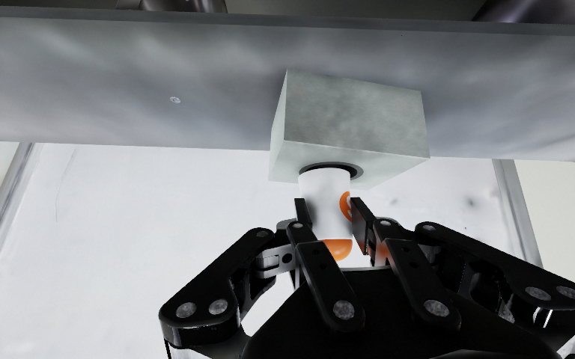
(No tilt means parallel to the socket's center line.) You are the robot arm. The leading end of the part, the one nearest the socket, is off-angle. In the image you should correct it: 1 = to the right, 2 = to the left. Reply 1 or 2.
1

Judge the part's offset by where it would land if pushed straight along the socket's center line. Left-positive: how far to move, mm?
-5.0 mm

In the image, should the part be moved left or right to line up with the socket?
Right
